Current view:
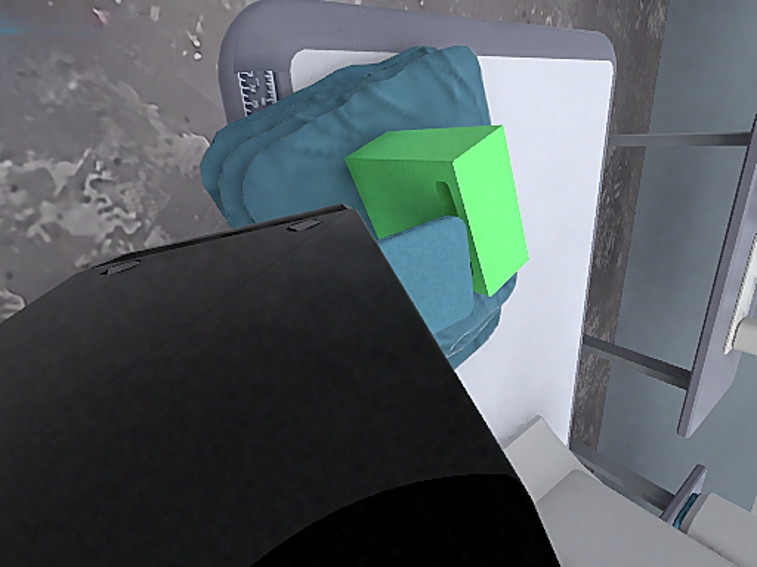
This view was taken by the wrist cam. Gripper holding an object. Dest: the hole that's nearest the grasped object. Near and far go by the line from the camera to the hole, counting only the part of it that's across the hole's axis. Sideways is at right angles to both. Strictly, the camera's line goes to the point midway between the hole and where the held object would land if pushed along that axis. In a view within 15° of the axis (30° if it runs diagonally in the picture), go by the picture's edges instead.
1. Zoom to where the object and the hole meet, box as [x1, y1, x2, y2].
[380, 150, 600, 370]
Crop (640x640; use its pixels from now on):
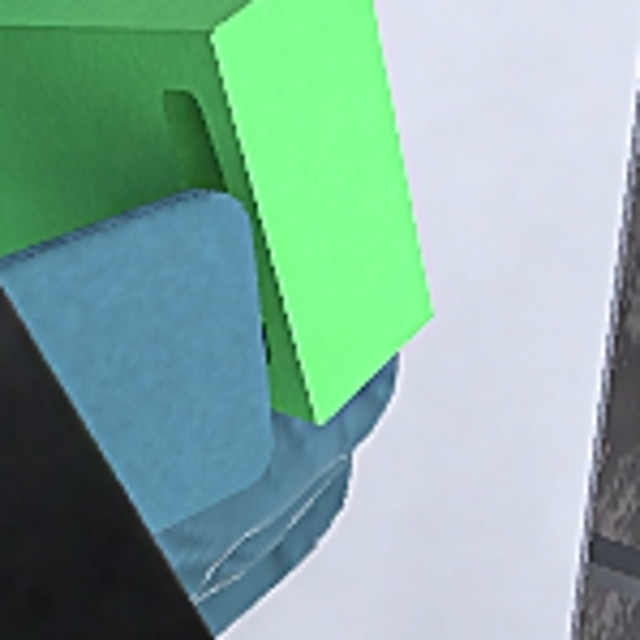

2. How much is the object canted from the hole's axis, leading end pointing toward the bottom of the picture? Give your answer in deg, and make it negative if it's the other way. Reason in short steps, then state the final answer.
Leading end at (250, 331)
30 mm back along its center line: (116, 390)
If it were straight, that would be at (139, 430)
The difference has a component of 46.2 px toward the top of the picture
At about 5.81 px/mm, that's 46.2 / 5.81 = 8.0 mm
Its tail end leans asin(8.0 / 30) = 15° that way, so its leading end points toward the bottom of the picture
So: 15

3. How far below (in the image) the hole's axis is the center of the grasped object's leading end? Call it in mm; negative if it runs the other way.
17.1

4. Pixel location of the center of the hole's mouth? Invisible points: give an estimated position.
(220, 234)

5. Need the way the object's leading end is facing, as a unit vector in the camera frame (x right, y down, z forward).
[0.86, -0.35, 0.38]

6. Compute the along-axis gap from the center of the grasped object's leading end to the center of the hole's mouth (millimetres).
8.9
